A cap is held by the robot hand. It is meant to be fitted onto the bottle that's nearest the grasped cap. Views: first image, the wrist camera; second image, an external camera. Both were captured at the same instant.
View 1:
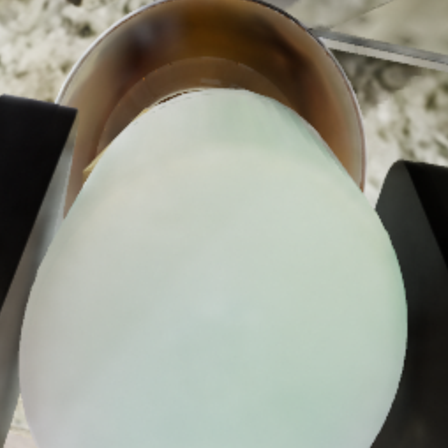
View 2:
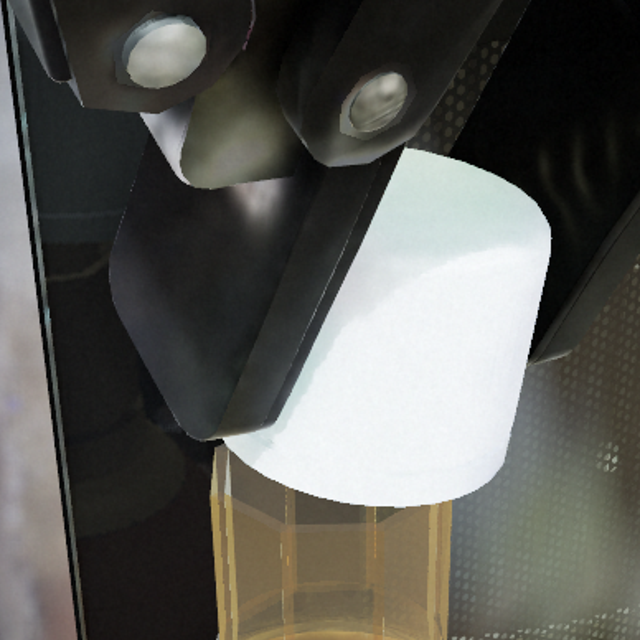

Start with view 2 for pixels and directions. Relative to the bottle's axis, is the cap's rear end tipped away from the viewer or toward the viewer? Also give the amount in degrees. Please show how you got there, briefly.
Leading end at [360, 426]
20 mm back along its center line: [388, 240]
If it were straight, that would be at [359, 238]
The difference has a component of 0.9 px toward the viewer
At about 3.98 px/mm, that's 0.9 / 3.98 = 0.2 mm
Its rear end leans asin(0.2 / 20) = 1° that way, so its leading end points away from the viewer
Final answer: toward, 1°
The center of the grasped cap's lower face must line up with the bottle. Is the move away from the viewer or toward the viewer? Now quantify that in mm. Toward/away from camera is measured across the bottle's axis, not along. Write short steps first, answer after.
Leading end at [360, 426], bottle at [330, 469]
Gap along the axis ≈ 3.9 mm
Pushed straight on, it lands at [360, 460]
Its miss has a component of 8.6 px away from the viewer
Scale that way ≈ 4.82 px/mm
Offset = 8.6 / 4.82 = 1.8 mm
Final answer: toward, 1.8 mm
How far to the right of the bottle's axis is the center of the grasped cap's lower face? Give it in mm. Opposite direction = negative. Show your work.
Leading end at [360, 426], bottle at [330, 469]
Gap along the axis ≈ 3.9 mm
Pushed straight on, it lands at [360, 460]
Its miss has a component of 30.2 px to the right
Scale that way ≈ 9.77 px/mm
Offset = 30.2 / 9.77 = 3.1 mm
Final answer: 3.1
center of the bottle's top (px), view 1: [185, 213]
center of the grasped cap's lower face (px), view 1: [214, 228]
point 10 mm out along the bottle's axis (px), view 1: [178, 232]
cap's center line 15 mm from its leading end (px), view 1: [224, 282]
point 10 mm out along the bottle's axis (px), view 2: [328, 380]
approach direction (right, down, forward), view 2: [0.00, 0.82, 0.57]
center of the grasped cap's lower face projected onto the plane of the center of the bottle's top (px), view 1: [215, 221]
